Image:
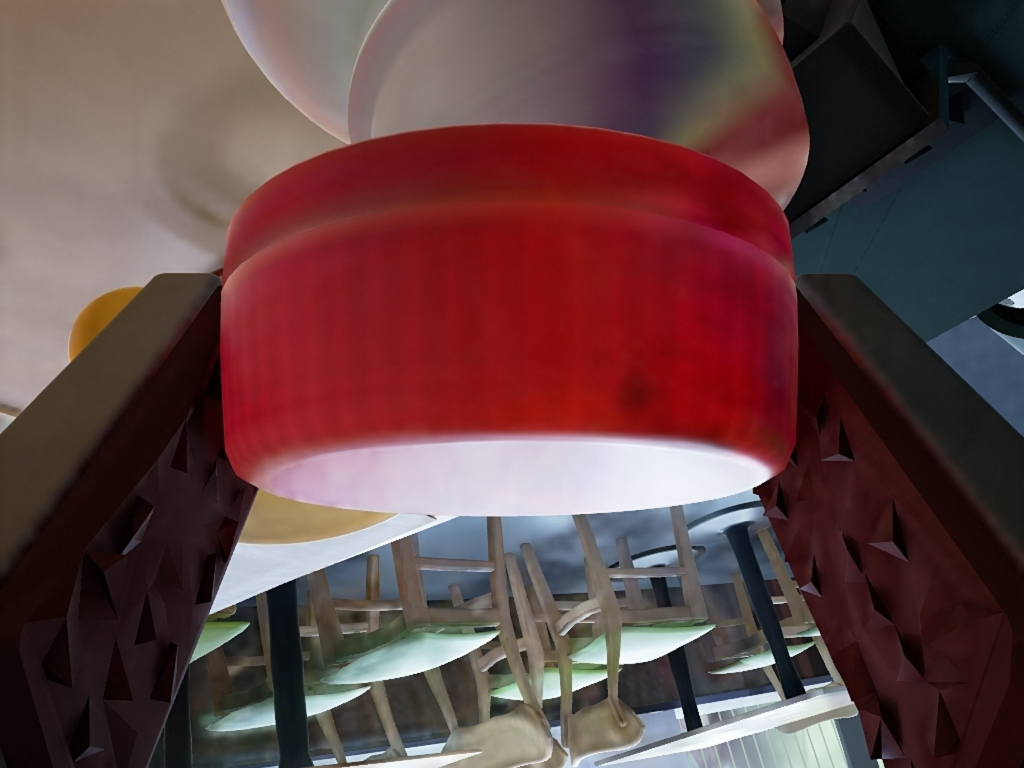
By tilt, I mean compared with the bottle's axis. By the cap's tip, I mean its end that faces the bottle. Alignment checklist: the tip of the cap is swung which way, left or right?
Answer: right
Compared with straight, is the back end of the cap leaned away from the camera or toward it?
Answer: Away from the camera
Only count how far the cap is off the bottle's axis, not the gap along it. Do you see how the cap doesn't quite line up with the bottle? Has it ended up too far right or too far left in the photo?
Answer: It's ended up too far left.
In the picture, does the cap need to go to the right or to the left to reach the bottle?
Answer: It needs to go to the right.
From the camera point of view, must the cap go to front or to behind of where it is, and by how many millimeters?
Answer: To behind, 6.5 mm
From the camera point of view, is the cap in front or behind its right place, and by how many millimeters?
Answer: In front, 6.5 mm
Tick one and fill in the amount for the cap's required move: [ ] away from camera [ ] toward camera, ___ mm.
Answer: Away from camera, 6.5 mm
